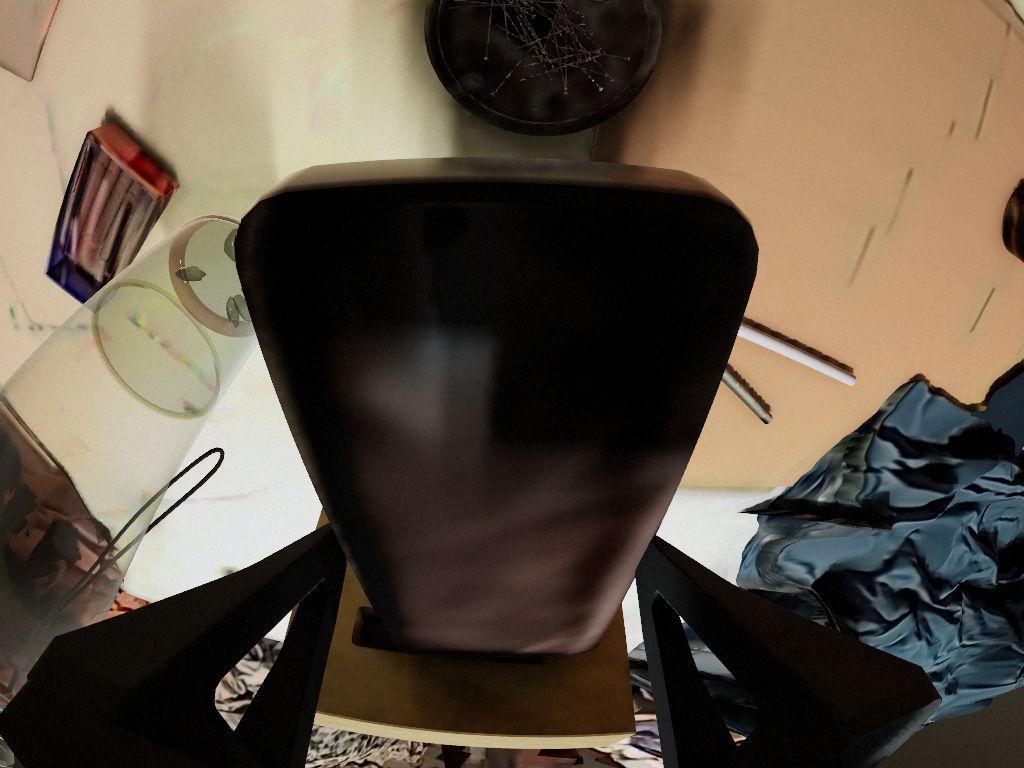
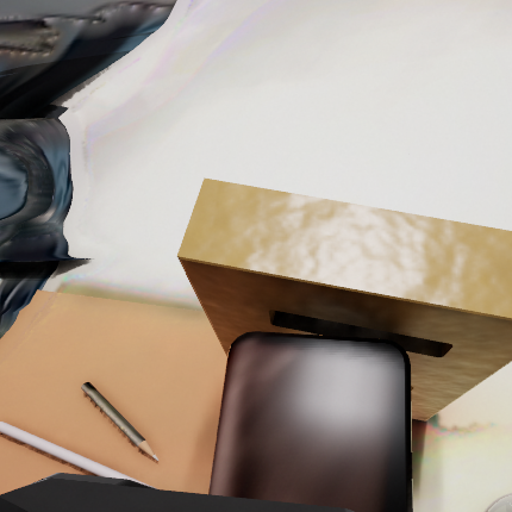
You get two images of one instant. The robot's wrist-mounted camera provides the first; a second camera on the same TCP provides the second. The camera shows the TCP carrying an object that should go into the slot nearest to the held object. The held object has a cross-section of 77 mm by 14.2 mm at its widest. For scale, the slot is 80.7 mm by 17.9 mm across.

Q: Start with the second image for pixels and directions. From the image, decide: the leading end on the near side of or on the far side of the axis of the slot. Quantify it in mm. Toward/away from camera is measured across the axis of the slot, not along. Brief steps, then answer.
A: The second image: leading end at [319, 339], slot at [357, 334]
The first image: leading end at [495, 641], slot at [453, 638]
Let g be the gap along the axis, d the offset away from the second image's camera, and s the offset to the right in the second image
s ≈ -16.0 mm
In the second image it looks 5.0 mm out along the axis: 0.92 g + 0.38 d + 0.02 s = 5.0
In the first image it looks 1.7 mm out along the axis: 0.34 g + 0.94 d - 0.09 s = 1.7
Solving: g = 6.7 mm, d = -2.1 mm
Answer: Near side, 2.1 mm
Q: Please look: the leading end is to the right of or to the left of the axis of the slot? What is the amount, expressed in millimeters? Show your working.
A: Leading end at [319, 339], slot at [357, 334]
Gap along the axis ≈ 6.7 mm
Pushed straight in, it lands at [322, 325]
Its miss has a component of 36.1 px left
Scale that way ≈ 2.25 px/mm
Offset = 36.1 / 2.25 = 16.0 mm
Answer: Left, 16.0 mm
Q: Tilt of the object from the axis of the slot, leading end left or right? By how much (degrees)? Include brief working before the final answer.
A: Leading end at [319, 339]
50 mm back along its center line: [312, 455]
If it were straight, that would be at [296, 453]
The difference has a component of 16.7 px right
At about 2.5 px/mm, that's 16.7 / 2.5 = 6.7 mm
Its rear end leans asin(6.7 / 50) = 8° that way, so its leading end points left
Answer: Left, 8°
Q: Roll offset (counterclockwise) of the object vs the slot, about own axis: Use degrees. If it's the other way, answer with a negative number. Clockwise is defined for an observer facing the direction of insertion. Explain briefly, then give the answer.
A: Across its leading end, its midline runs from [245, 335] to [394, 344]
Matched to the slot, that would run from [245, 334] to [394, 344]
So it's rolled about 1° counterclockwise
Answer: +1
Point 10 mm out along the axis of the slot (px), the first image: [455, 629]
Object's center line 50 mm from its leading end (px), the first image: [494, 588]
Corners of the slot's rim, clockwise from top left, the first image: [358, 605], [551, 625], [553, 664], [350, 644]
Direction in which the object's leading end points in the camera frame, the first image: [-0.03, 0.77, 0.64]
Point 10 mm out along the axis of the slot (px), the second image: [354, 355]
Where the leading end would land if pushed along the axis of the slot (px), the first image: [493, 646]
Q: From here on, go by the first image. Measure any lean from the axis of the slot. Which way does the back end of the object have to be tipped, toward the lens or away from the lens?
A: Away from the lens
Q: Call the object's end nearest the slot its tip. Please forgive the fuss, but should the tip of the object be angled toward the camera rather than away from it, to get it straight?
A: Yes
